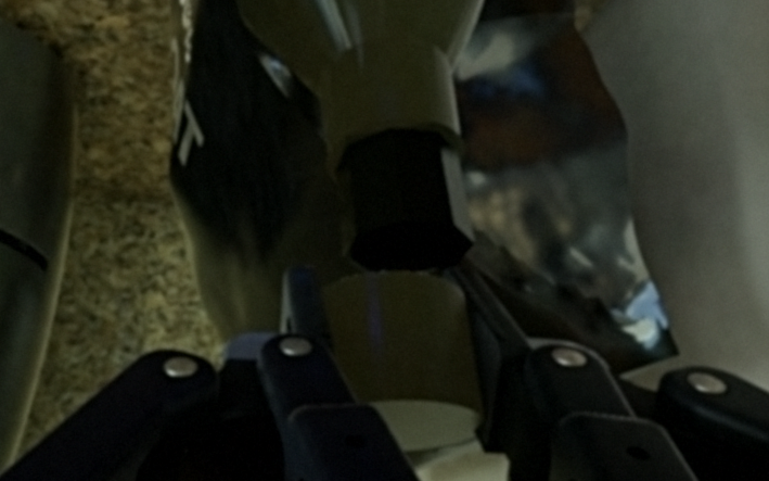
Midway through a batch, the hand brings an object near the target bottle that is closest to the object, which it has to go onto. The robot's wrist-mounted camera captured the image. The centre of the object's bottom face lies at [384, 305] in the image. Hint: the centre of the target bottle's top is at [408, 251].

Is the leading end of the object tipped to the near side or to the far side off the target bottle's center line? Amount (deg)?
3° to the far side

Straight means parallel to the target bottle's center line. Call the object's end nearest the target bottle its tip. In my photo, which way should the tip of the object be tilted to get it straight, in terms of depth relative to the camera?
Toward the camera

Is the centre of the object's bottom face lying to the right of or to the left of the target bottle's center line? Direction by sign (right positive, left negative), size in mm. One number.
-6

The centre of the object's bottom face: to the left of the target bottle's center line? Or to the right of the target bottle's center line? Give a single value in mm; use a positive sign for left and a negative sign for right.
+6

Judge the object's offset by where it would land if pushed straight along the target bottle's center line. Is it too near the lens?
No
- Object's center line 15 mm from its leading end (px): [392, 374]
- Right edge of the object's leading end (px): [464, 298]
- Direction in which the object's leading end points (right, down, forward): [0.04, -0.83, 0.56]
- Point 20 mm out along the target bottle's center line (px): [421, 343]
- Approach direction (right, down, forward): [0.01, -0.85, 0.52]
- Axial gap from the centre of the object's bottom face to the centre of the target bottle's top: 9 mm
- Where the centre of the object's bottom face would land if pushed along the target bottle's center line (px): [380, 264]
